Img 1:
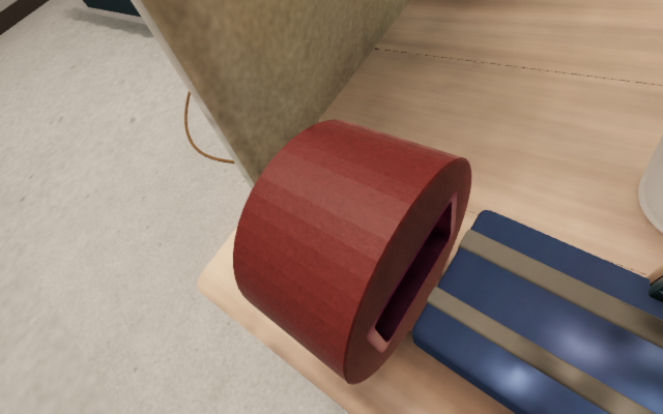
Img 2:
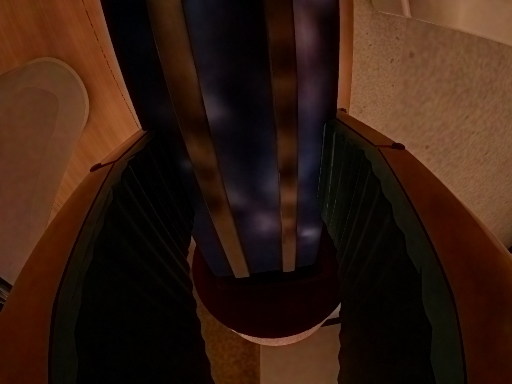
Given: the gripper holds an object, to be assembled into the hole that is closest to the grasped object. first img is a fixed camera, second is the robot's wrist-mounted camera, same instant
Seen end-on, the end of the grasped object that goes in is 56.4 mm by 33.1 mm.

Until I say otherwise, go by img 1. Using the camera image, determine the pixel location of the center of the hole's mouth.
(418, 274)
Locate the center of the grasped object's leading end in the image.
(444, 275)
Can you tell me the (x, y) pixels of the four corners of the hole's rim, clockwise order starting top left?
(452, 197), (450, 236), (387, 344), (373, 326)
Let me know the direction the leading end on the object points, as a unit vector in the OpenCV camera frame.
[-0.79, -0.43, 0.44]
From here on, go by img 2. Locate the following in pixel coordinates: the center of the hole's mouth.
(271, 255)
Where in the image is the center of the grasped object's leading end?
(262, 250)
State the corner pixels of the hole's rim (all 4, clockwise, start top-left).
(223, 236), (313, 225), (324, 275), (223, 287)
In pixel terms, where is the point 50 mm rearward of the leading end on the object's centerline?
(252, 186)
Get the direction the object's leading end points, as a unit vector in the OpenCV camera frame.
[0.11, 0.71, 0.70]
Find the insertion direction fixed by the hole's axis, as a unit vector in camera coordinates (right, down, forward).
[0.11, 0.65, 0.76]
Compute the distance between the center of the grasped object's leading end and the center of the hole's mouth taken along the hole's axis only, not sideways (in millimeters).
9 mm
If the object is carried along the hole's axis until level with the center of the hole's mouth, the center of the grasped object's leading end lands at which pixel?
(264, 257)
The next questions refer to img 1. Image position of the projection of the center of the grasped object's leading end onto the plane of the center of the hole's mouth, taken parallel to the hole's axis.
(423, 264)
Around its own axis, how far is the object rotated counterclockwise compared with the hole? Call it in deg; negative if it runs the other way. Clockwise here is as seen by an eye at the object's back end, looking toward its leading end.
+1
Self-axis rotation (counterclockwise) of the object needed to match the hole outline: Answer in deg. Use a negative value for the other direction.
-1
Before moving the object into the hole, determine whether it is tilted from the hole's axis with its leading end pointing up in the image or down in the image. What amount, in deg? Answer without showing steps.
Up, 2°
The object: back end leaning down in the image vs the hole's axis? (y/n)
Yes
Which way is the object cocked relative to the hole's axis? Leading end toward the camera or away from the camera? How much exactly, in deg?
Toward, 4°
